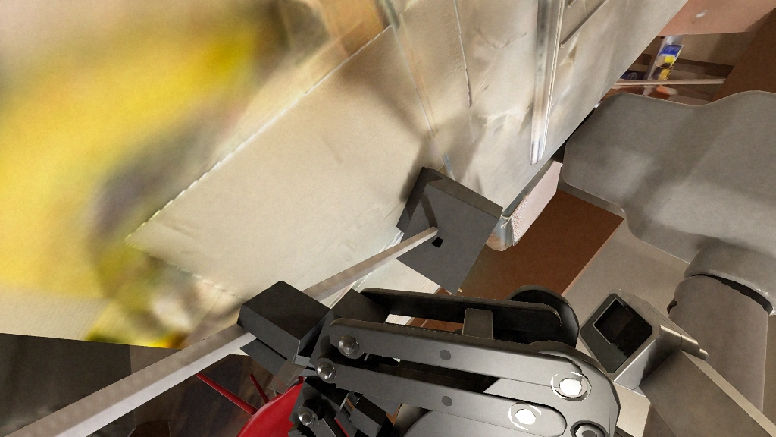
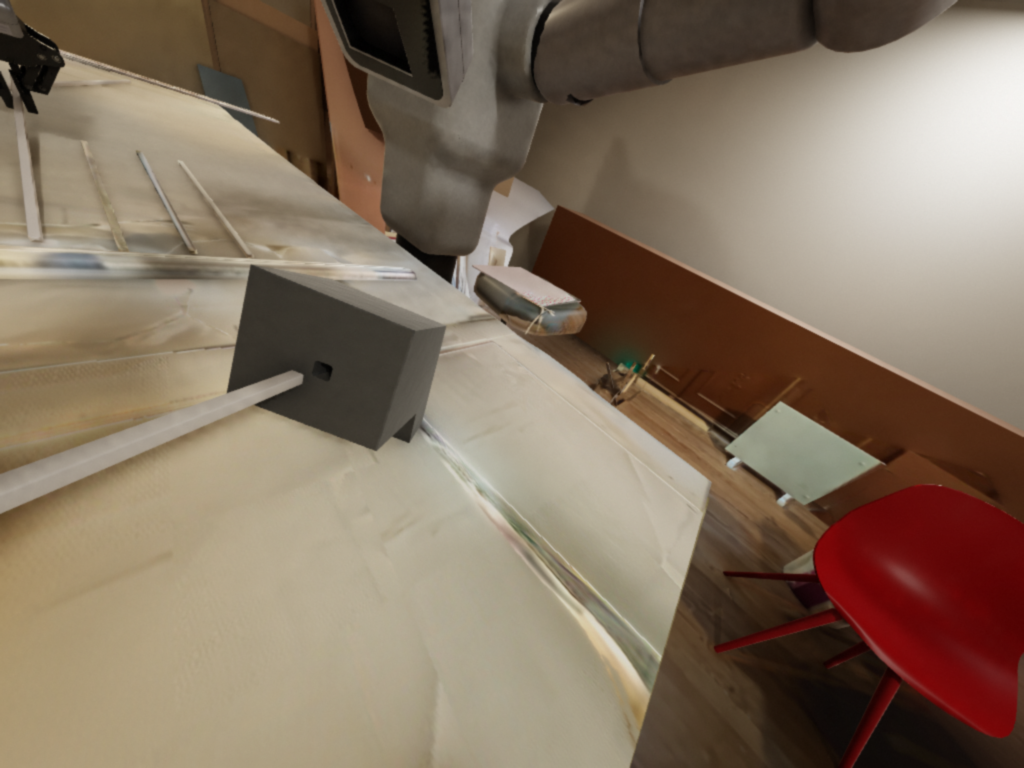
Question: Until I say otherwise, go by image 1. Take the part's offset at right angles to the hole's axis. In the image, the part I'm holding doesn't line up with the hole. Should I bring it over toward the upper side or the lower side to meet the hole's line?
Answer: lower

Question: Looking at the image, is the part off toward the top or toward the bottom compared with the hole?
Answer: It's off toward the top of the image.

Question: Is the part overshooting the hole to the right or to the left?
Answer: left

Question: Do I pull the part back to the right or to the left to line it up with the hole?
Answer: right

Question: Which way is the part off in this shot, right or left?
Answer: It's off to the left.

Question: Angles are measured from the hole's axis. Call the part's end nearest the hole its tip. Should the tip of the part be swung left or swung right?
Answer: It should be swung left.

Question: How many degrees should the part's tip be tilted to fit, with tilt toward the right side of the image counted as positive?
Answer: -5°

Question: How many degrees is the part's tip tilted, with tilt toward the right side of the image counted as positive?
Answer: 5°
